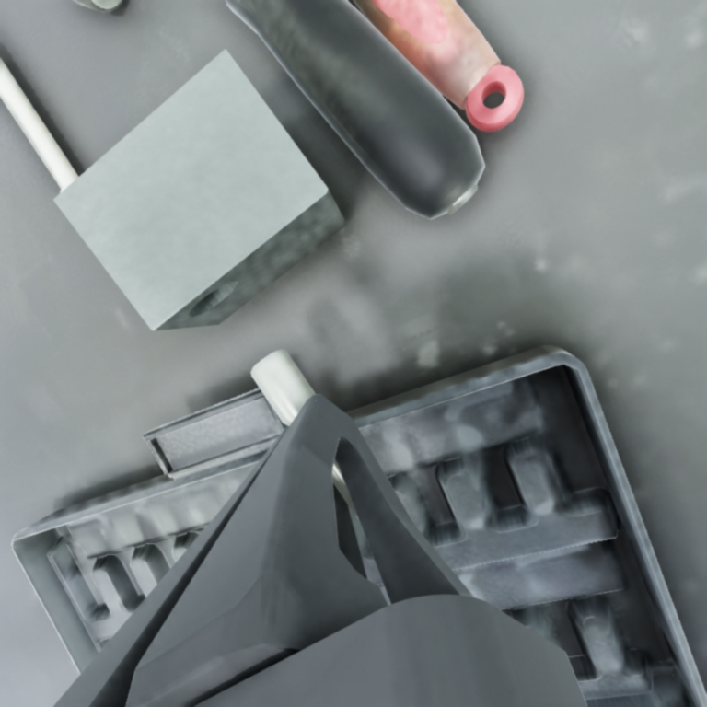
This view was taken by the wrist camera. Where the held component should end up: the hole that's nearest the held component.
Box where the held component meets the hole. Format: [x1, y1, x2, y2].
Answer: [130, 260, 320, 450]
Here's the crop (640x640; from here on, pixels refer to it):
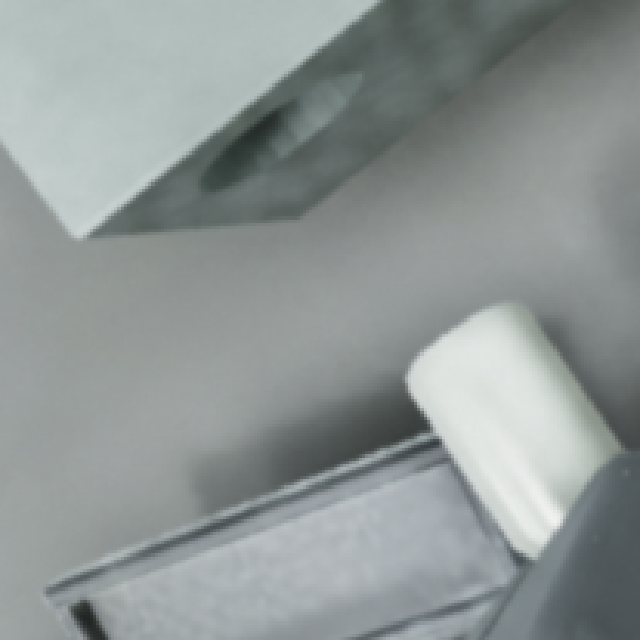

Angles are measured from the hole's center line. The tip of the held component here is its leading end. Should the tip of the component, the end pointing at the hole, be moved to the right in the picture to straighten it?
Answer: No

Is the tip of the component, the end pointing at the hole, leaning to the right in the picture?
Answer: Yes

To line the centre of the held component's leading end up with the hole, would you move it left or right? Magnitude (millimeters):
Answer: Left, 1.6 mm

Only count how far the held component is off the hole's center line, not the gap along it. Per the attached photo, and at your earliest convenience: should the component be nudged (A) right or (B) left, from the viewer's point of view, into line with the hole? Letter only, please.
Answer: B

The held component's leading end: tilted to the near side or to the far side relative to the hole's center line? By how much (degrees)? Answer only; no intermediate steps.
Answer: Far side, 8°

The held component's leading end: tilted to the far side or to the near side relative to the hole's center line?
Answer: Far side
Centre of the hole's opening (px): (281, 133)
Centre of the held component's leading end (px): (459, 336)
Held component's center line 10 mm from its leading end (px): (531, 440)
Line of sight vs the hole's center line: 76°
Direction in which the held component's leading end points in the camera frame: [-0.58, -0.80, 0.11]
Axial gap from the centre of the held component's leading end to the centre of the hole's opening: 21.1 mm
